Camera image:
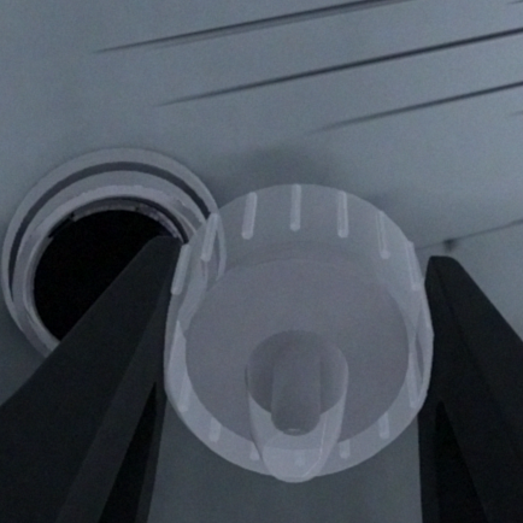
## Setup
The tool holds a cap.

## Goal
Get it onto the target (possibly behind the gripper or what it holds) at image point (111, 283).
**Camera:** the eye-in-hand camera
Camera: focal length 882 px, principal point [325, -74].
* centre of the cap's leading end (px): [299, 297]
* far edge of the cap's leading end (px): [322, 405]
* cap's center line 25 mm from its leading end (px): [294, 469]
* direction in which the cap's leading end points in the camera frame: [-0.01, -0.23, 0.97]
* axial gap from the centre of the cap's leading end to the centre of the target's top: 12.5 mm
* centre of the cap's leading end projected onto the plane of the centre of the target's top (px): [279, 250]
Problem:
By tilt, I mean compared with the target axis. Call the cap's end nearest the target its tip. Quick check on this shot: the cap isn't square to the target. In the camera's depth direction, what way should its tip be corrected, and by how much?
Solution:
Away from the camera, 5°
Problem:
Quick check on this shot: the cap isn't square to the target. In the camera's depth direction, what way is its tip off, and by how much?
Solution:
Toward the camera, 5°
